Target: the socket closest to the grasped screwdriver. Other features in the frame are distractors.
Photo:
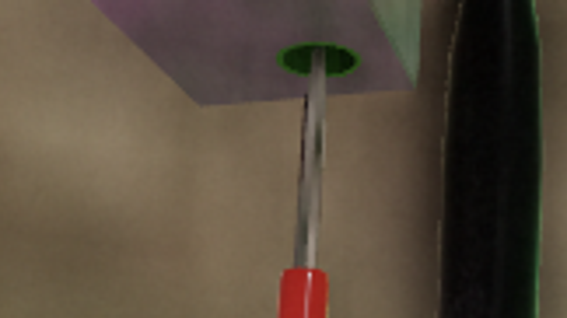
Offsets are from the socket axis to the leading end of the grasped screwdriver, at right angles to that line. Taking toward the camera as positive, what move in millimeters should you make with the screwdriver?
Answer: -2.7 mm
